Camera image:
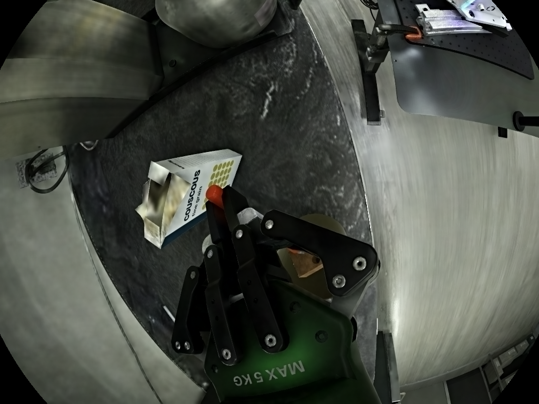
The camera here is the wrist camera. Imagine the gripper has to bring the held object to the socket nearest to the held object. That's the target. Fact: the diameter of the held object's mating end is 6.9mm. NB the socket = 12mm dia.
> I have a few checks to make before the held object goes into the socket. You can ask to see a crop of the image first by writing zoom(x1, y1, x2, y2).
zoom(250, 210, 350, 310)
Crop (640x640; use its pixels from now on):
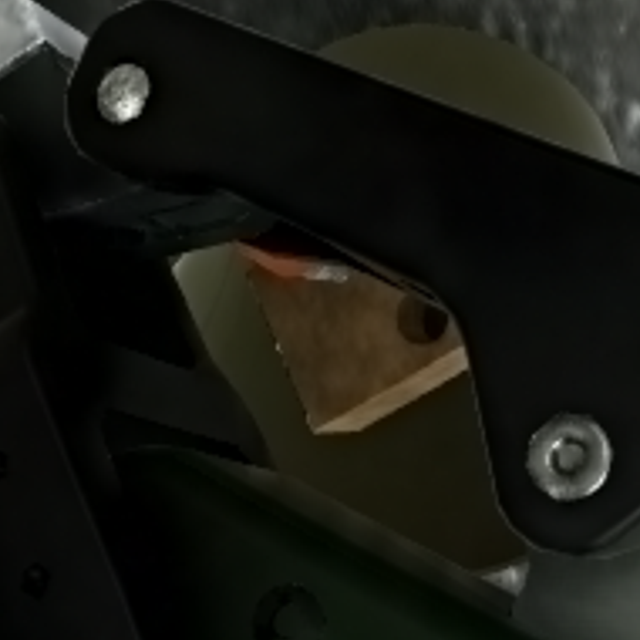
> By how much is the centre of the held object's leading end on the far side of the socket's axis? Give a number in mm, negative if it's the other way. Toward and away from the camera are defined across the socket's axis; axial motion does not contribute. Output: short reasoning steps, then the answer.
Leading end at [349, 279], socket at [422, 316]
Gap along the axis ≈ 28.6 mm
Pushed straight in, it lands at [416, 289]
Its miss has a component of 9.4 px to the far side
Scale that way ≈ 4.35 px/mm
Offset = 9.4 / 4.35 = 2.2 mm
Answer: 2.2
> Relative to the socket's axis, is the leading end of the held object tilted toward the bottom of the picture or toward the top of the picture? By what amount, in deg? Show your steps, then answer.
Leading end at [349, 279]
10 mm back along its center line: [326, 264]
If it were straight, that would be at [322, 275]
The difference has a component of 10.8 px toward the top of the picture
At about 5.51 px/mm, that's 10.8 / 5.51 = 2.0 mm
Its back end leans asin(2.0 / 10) = 12° that way, so its leading end points toward the bottom of the picture
Answer: down, 12°
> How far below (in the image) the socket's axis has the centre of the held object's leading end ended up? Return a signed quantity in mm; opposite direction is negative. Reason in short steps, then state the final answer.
Leading end at [349, 279], socket at [422, 316]
Gap along the axis ≈ 28.6 mm
Pushed straight in, it lands at [416, 289]
Its miss has a component of 25.9 px toward the top of the picture
Scale that way ≈ 4.87 px/mm
Offset = 25.9 / 4.87 = 5.3 mm
Answer: -5.3
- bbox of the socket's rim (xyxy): [396, 287, 448, 345]
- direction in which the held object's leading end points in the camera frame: [0.55, 0.46, 0.69]
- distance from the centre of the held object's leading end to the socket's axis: 5.7 mm
